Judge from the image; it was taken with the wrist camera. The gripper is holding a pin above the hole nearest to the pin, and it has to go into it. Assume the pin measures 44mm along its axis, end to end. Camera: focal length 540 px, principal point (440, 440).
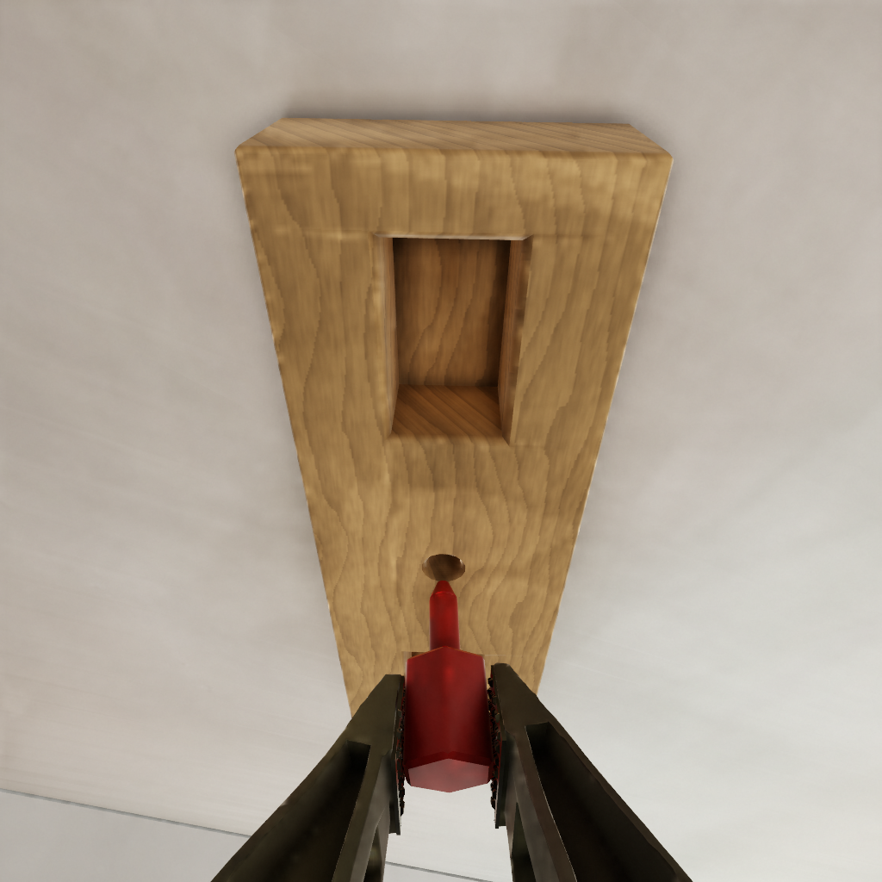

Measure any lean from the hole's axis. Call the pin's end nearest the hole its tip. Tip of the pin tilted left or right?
Left

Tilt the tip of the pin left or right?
Right

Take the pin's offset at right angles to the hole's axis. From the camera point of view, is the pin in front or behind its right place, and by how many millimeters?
Behind, 3.1 mm

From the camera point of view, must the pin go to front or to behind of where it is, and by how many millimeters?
To front, 3.1 mm

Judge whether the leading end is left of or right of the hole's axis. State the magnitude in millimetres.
0.0 mm

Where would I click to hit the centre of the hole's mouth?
(443, 568)

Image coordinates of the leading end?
(442, 583)

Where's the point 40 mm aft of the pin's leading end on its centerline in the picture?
(448, 753)

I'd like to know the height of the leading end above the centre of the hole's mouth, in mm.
2.4 mm

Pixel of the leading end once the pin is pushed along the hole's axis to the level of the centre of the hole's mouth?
(443, 575)
